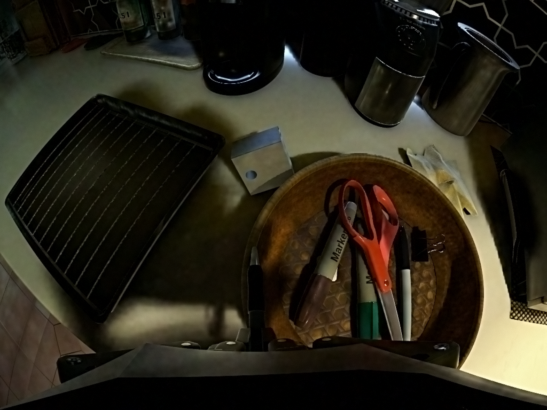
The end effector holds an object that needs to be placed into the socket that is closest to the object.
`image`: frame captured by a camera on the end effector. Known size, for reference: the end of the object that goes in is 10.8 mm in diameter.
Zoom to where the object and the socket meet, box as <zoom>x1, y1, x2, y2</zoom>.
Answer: <zoom>150, 120, 350, 320</zoom>
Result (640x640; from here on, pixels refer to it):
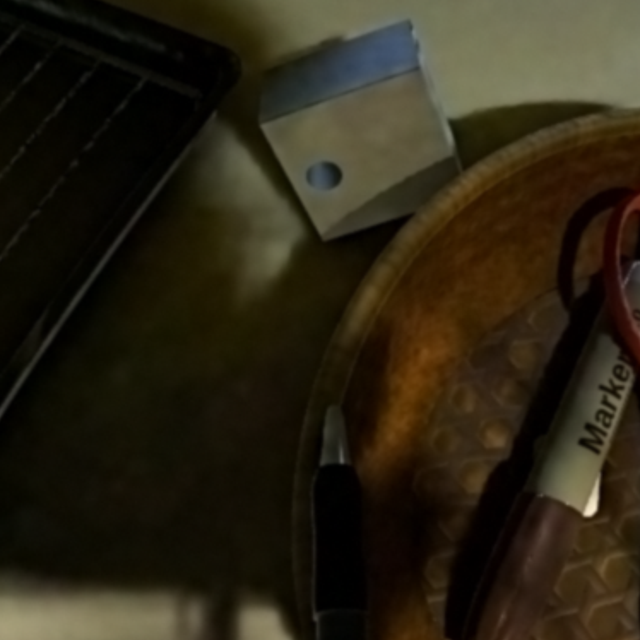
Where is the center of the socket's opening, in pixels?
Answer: (324, 176)
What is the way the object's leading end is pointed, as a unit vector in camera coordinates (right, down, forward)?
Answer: [-0.06, -0.76, 0.64]
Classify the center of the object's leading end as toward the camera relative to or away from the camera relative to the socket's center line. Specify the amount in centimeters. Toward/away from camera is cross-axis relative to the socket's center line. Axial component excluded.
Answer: toward, 0.72 cm
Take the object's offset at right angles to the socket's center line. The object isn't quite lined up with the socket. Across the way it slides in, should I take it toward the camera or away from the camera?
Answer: away
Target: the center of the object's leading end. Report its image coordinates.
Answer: (334, 407)
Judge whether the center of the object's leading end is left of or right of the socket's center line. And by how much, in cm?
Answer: right, 0.04 cm
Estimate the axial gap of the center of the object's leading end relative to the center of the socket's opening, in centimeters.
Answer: 9.52 cm
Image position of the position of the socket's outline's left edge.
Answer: (306, 176)
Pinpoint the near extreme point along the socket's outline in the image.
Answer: (323, 161)
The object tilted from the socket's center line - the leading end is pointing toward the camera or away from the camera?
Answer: toward
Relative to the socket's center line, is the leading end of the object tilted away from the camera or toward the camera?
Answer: toward
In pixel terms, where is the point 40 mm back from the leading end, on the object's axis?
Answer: (339, 577)
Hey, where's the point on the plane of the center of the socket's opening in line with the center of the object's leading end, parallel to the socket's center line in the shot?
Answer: (324, 157)
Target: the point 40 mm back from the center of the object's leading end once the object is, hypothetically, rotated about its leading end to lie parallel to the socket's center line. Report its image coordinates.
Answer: (342, 570)
